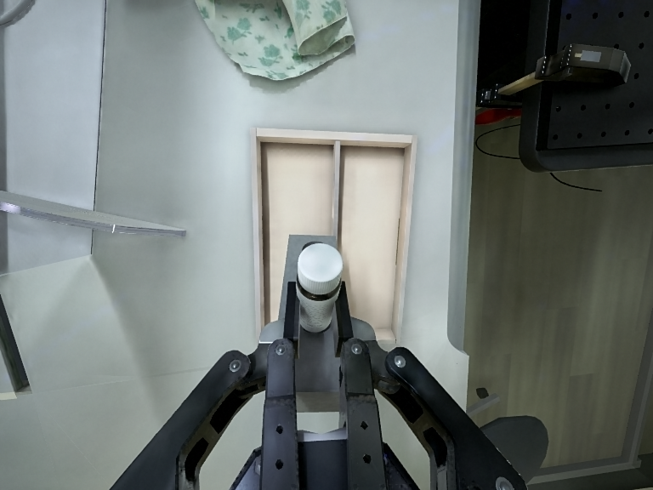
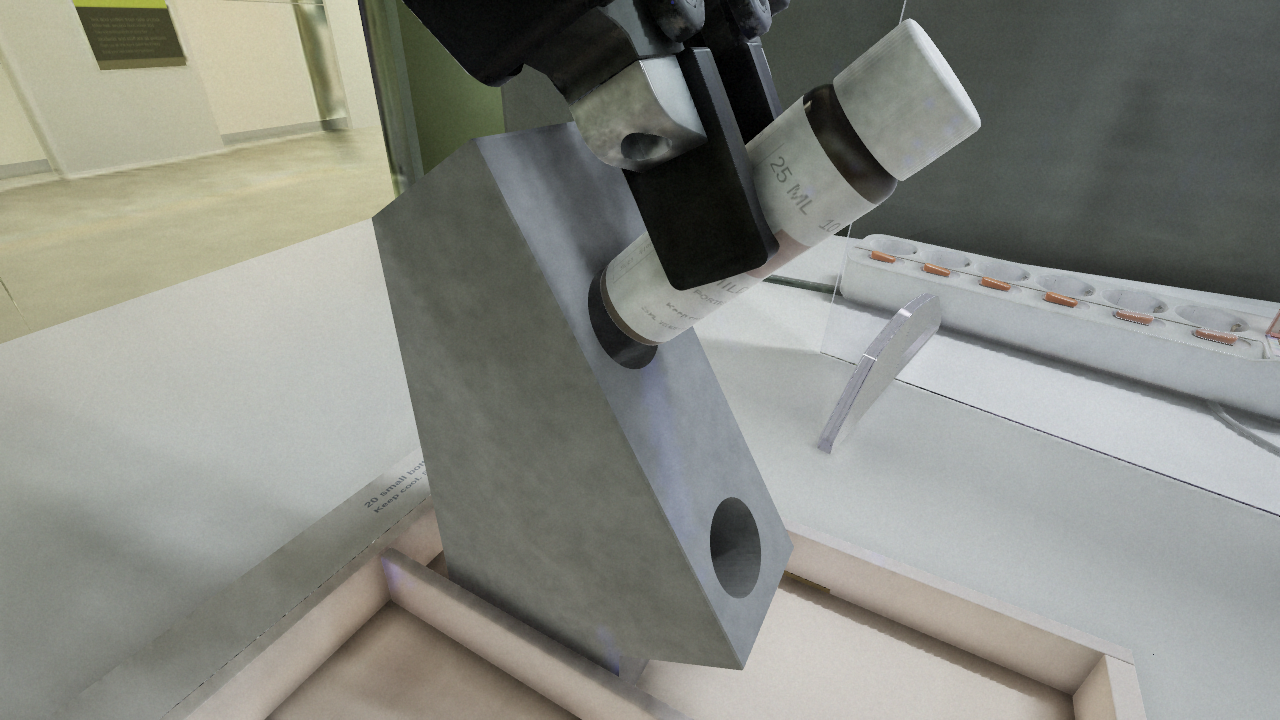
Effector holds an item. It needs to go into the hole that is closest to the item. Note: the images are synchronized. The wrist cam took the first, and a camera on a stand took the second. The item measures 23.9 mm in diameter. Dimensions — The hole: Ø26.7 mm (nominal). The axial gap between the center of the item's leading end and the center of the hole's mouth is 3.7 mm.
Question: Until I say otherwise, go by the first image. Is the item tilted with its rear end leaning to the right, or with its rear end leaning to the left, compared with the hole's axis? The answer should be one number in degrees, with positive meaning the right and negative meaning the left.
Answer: 1
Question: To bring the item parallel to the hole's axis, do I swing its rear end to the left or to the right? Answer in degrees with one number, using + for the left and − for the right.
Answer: 1
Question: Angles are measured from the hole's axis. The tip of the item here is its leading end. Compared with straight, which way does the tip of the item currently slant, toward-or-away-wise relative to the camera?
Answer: Away from the camera
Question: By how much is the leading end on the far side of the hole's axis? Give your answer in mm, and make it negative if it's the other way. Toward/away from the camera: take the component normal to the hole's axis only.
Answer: -2.0
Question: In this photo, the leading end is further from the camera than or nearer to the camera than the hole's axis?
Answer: nearer
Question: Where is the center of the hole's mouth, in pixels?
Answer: [315, 316]
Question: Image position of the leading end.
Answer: [314, 316]
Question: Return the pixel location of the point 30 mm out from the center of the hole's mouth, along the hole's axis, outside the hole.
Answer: [317, 292]
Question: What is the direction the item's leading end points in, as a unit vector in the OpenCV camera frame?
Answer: [-0.07, 0.57, 0.82]
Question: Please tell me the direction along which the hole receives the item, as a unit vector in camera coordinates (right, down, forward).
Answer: [-0.06, 0.74, 0.67]
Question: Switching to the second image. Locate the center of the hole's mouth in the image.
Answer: [625, 317]
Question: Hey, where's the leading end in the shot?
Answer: [635, 305]
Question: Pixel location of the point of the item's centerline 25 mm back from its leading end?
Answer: [707, 250]
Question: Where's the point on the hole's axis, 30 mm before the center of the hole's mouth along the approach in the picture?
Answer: [728, 280]
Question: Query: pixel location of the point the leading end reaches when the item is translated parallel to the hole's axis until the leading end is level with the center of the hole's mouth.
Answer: [623, 309]
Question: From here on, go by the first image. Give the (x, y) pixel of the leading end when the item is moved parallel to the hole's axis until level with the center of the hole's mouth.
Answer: [314, 319]
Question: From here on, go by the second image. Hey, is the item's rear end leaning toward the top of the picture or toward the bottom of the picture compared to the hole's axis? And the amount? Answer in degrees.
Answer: 13° up
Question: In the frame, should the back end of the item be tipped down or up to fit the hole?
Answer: down
